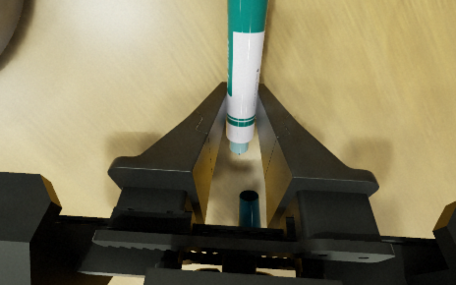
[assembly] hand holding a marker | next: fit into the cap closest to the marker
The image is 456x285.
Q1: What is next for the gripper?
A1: Tilt the marker's tail end 4° to the left and 15° further from the camera, pivoting on its leading end. Shift the marker 6.2 mm to the right and 1.7 mm nearer to the camera. Then slide it straight in.
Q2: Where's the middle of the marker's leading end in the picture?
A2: (238, 154)
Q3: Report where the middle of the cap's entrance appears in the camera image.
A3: (248, 195)
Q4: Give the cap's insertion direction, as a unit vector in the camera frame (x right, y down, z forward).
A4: [0.04, 0.96, 0.28]
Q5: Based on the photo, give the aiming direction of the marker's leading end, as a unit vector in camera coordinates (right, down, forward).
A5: [-0.03, 0.86, 0.52]
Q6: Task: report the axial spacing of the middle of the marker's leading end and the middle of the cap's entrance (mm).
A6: 30.0 mm
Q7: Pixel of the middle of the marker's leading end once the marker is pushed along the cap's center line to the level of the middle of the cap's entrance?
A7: (239, 194)
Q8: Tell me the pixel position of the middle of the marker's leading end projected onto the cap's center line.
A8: (248, 155)
